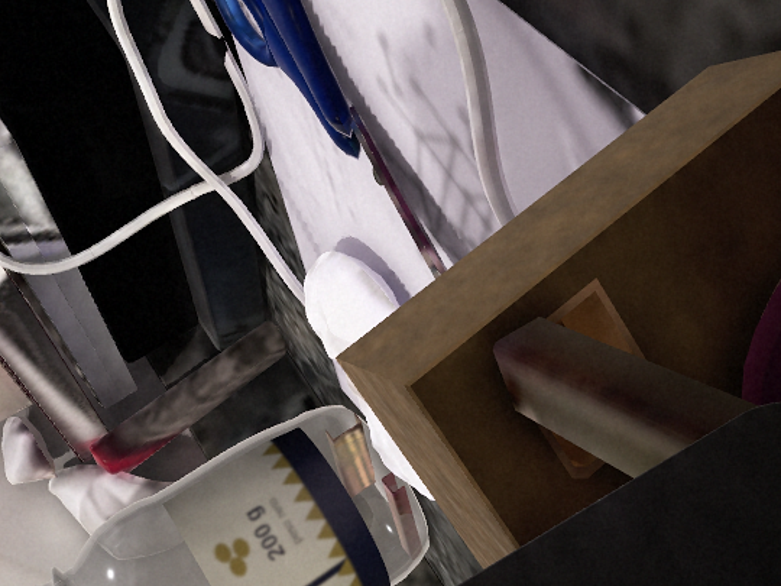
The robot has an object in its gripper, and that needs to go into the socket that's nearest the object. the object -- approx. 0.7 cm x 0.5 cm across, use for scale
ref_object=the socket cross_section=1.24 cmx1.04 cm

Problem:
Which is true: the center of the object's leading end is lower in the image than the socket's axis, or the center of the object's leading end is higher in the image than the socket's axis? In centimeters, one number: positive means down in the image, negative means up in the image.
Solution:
-0.01

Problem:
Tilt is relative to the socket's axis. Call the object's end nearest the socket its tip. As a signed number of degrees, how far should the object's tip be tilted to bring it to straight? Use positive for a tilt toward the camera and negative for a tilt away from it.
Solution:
-6°

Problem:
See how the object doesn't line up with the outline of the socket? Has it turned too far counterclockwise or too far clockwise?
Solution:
clockwise

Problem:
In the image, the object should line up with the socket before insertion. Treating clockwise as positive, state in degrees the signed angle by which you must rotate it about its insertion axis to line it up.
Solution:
-9°

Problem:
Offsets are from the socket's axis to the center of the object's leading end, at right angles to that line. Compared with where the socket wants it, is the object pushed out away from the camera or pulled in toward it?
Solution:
Pulled in

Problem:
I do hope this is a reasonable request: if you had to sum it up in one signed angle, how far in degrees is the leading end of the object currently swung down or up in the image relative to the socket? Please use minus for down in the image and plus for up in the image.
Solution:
+6°

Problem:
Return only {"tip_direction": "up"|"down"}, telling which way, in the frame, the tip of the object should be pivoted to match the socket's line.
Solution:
{"tip_direction": "down"}
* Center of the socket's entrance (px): [587, 382]
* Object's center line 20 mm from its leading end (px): [682, 442]
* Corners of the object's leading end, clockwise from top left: [490, 344], [539, 316], [564, 386], [517, 415]
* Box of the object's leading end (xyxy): [490, 316, 564, 415]
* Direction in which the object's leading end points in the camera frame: [-0.41, -0.20, 0.89]
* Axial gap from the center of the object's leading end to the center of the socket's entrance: 0.13 cm
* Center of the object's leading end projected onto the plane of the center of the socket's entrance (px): [521, 364]
